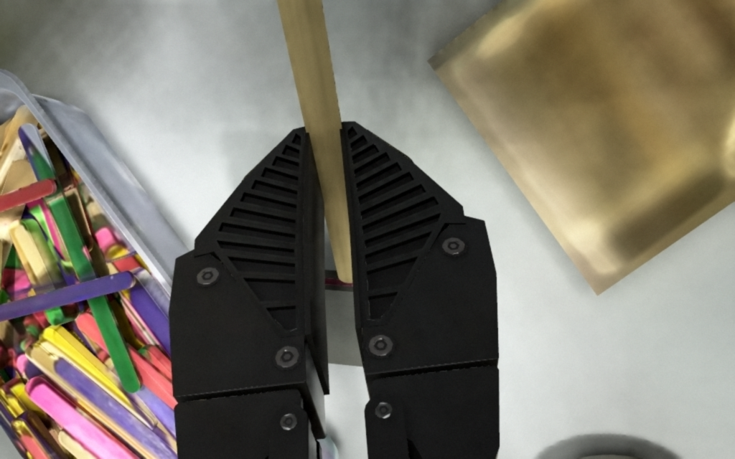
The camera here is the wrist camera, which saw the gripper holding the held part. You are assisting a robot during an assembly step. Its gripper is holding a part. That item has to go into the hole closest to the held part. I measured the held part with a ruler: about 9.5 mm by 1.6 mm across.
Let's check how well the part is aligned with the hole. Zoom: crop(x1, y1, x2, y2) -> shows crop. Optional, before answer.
crop(310, 190, 420, 300)
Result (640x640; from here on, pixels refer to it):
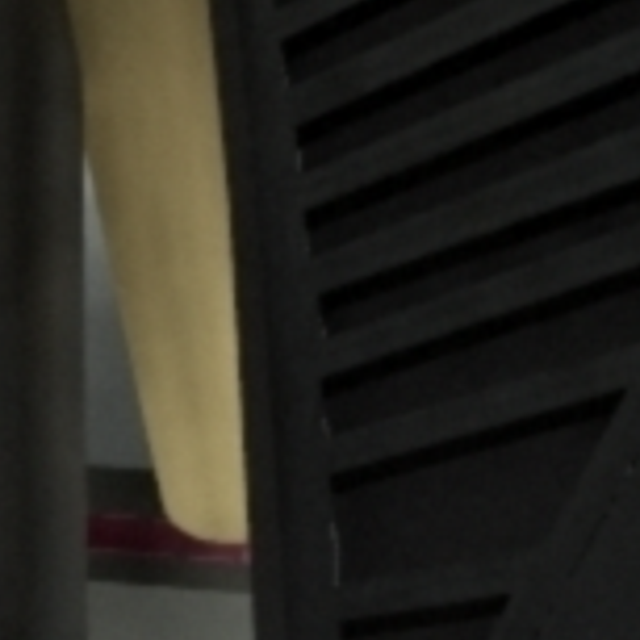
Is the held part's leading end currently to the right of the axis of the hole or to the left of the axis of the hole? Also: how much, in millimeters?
5.4 mm right
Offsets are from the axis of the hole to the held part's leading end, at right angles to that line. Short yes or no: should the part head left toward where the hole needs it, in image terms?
Yes
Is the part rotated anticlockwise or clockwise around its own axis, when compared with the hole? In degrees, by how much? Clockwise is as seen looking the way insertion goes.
12 degrees anticlockwise
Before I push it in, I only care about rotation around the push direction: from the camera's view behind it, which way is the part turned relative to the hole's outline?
Counterclockwise
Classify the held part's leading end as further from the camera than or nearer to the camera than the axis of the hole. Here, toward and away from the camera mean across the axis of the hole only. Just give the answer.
nearer
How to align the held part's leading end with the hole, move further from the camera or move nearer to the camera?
further
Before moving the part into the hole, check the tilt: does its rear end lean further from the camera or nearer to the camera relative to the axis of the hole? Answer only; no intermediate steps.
nearer
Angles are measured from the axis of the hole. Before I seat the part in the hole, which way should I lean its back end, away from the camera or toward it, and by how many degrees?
Away from the camera, by 4 degrees.
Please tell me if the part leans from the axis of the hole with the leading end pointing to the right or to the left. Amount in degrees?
2 degrees right
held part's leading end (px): (250, 530)
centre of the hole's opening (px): (162, 537)
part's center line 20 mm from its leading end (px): (210, 320)
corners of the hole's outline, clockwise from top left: (83, 514), (249, 527), (242, 559), (74, 546)
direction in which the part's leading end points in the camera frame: [0.09, 0.66, 0.75]
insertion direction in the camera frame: [0.07, 0.72, 0.69]
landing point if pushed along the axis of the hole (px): (252, 541)
